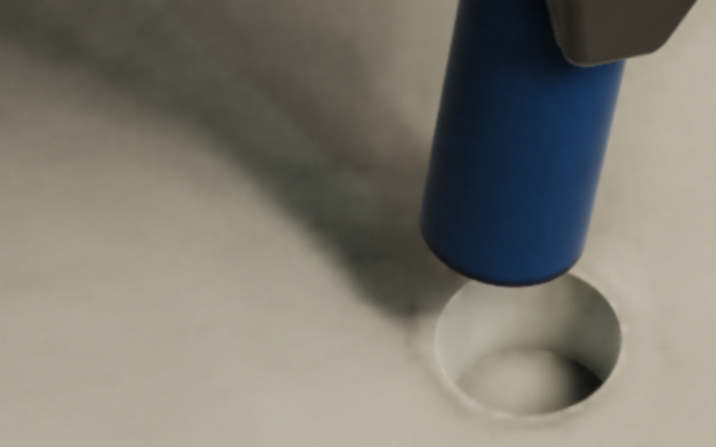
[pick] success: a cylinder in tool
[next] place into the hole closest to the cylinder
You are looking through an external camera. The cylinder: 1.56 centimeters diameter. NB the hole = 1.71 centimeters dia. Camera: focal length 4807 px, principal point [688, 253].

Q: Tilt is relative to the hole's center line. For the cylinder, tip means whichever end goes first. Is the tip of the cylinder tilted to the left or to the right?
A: The tip is tilted to the left.
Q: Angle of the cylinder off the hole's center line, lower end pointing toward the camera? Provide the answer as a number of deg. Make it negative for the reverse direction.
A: 7
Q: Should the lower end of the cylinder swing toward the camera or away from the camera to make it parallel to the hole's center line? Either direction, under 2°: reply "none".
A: away
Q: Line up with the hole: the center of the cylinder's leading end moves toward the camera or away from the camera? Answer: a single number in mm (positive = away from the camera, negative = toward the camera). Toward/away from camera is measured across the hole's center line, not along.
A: -2.5
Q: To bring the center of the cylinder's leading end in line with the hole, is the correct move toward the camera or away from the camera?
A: toward
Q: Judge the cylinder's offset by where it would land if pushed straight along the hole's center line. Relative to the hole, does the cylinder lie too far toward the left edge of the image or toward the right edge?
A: It lies too far toward the left edge.
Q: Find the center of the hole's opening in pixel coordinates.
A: [528, 338]
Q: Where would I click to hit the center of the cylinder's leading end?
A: [502, 229]
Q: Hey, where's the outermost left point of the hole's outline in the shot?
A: [436, 339]
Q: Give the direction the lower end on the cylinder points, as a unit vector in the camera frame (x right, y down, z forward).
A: [-0.17, 0.70, 0.70]
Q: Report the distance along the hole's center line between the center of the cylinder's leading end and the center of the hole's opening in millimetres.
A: 13.6 mm
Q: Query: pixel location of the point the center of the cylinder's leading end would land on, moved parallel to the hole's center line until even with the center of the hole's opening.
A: [503, 317]
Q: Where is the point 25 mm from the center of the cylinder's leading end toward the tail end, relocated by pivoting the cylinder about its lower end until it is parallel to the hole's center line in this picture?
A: [500, 57]
